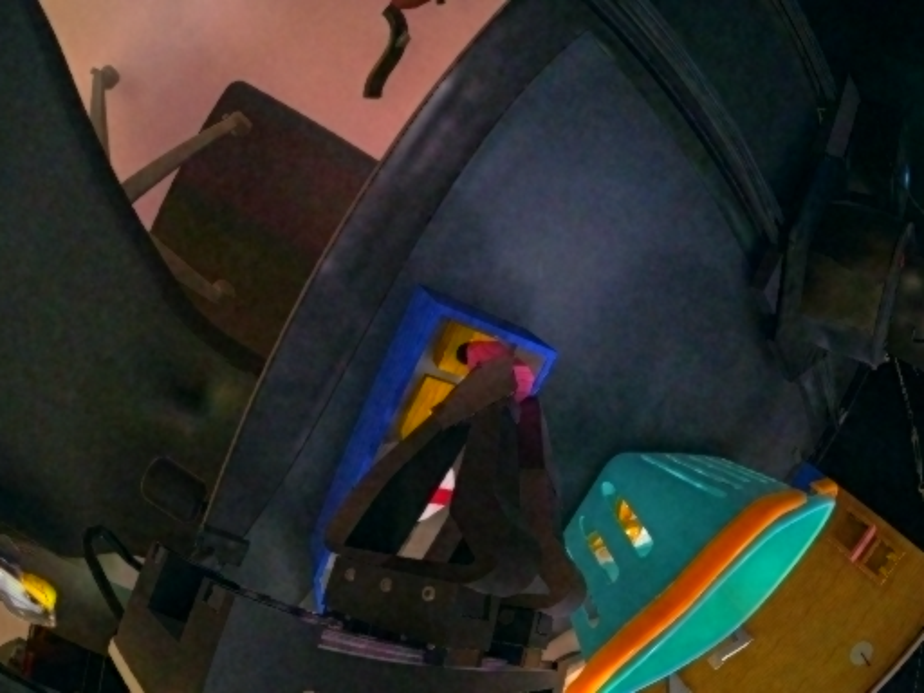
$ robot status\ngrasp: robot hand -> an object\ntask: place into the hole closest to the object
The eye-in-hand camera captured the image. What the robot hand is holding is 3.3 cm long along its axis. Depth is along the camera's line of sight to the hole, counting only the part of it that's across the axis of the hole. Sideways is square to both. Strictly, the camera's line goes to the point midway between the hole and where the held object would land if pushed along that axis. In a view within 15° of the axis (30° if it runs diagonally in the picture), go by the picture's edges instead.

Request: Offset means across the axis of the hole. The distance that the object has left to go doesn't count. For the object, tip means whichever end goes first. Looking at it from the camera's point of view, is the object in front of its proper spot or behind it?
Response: front
